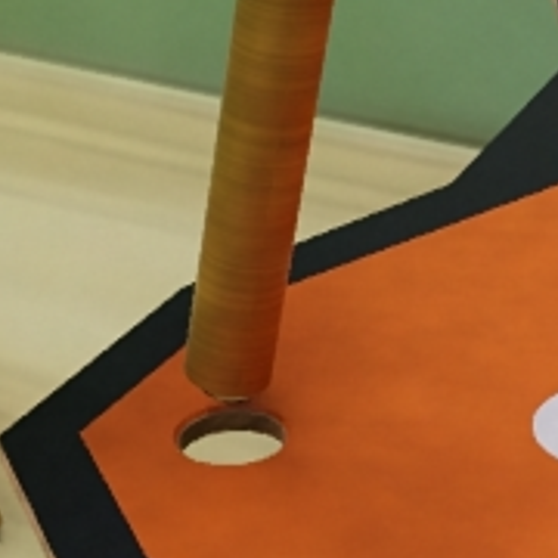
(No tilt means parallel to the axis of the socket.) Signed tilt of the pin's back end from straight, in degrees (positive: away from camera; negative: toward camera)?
-6°
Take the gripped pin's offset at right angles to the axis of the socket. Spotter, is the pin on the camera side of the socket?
No
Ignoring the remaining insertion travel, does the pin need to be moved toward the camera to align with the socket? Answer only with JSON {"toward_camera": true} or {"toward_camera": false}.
{"toward_camera": true}
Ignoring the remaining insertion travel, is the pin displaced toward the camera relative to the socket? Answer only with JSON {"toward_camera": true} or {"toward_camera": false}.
{"toward_camera": false}
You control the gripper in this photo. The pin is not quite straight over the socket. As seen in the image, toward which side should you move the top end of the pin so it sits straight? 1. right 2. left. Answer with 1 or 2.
2
